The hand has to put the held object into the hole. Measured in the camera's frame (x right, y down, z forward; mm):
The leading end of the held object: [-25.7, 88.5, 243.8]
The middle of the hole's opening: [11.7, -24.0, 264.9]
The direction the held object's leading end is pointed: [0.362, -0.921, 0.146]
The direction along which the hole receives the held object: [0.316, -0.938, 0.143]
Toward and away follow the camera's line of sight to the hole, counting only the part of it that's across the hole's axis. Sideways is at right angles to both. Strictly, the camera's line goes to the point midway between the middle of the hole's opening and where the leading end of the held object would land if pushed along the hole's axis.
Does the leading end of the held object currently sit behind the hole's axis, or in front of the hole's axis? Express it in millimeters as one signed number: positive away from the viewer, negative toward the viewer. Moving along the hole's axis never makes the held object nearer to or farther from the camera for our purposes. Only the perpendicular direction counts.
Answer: -3.9
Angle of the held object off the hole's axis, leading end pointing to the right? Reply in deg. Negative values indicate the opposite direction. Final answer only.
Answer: 2.8
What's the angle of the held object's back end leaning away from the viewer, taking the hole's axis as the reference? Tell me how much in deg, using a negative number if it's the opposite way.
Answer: -0.2
